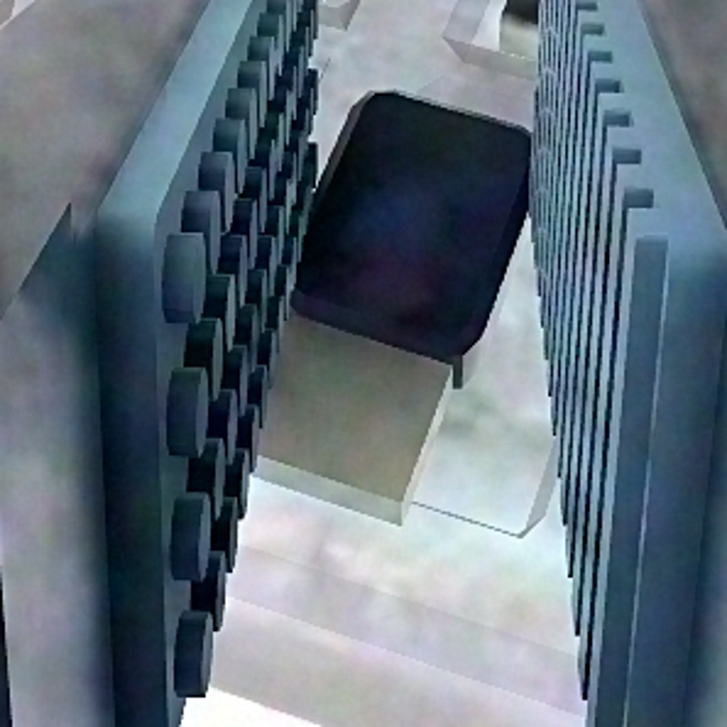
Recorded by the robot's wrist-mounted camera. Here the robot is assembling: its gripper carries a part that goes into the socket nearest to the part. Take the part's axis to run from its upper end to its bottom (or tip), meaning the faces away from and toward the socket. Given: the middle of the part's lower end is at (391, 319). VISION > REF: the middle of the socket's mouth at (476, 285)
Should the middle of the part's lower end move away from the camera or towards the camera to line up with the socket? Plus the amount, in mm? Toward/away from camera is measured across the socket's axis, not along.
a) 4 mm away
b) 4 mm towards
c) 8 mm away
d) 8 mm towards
a

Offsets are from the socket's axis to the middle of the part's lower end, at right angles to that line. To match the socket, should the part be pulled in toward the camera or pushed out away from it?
Pushed out

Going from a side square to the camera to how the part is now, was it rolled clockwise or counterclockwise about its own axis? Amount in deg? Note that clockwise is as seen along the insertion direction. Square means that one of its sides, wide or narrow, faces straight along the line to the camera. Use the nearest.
clockwise, 21.3°

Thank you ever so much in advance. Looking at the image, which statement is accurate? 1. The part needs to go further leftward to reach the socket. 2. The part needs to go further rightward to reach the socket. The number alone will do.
2

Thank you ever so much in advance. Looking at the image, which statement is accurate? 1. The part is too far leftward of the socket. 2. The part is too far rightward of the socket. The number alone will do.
1

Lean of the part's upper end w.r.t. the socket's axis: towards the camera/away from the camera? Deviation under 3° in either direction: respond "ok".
towards

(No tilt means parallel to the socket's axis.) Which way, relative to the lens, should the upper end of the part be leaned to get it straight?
Away from the lens

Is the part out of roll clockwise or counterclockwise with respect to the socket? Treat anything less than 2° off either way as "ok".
ok

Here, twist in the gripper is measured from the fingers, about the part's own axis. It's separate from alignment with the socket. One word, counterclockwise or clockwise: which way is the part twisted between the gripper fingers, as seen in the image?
clockwise
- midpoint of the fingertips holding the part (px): (427, 58)
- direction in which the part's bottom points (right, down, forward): [0.00, 0.49, 0.87]
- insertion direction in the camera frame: [0.00, 0.56, 0.83]
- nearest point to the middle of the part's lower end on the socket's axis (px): (476, 276)
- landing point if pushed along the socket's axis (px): (391, 328)
